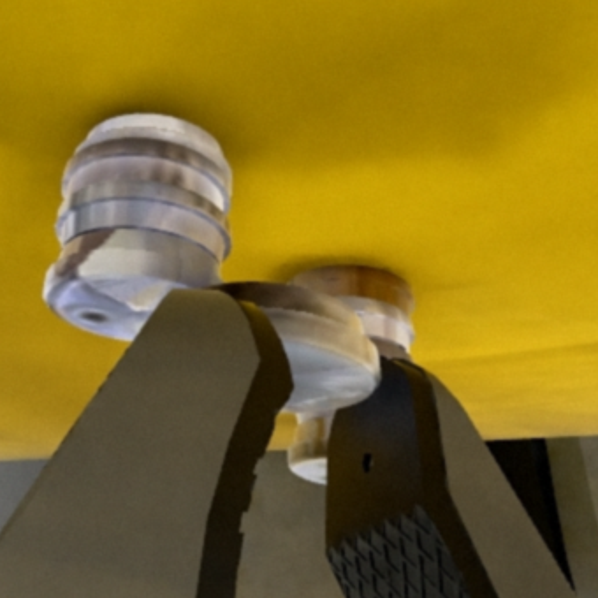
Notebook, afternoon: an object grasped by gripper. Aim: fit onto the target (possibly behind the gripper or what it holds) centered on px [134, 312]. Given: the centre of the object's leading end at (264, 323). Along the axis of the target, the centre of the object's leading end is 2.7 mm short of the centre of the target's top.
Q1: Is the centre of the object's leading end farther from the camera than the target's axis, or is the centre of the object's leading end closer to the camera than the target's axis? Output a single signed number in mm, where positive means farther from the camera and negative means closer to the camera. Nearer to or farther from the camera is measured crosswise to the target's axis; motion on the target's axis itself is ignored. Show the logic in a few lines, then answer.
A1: Leading end at (264, 323), target at (134, 312)
Gap along the axis ≈ 2.7 mm
Pushed straight on, it lands at (264, 301)
Its miss has a component of 23.1 px closer to the camera
Scale that way ≈ 2.96 px/mm
Offset = 23.1 / 2.96 = 7.8 mm
Answer: -7.8
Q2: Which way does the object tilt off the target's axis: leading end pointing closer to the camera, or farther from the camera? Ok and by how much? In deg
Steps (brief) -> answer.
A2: If it were straight, the object would be seen about 69° from end-on
It's seen about 68° from end-on
Its rear end leans 69 - 68 = 1° closer to the camera, so its leading end points farther from the camera
Answer: Farther, 1°
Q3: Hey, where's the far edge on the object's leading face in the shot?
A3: (256, 357)
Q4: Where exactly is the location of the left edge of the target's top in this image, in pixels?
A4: (41, 303)
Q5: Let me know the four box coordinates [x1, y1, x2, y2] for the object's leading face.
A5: [171, 280, 363, 358]
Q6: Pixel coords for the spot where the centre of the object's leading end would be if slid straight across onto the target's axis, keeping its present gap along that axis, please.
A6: (132, 332)
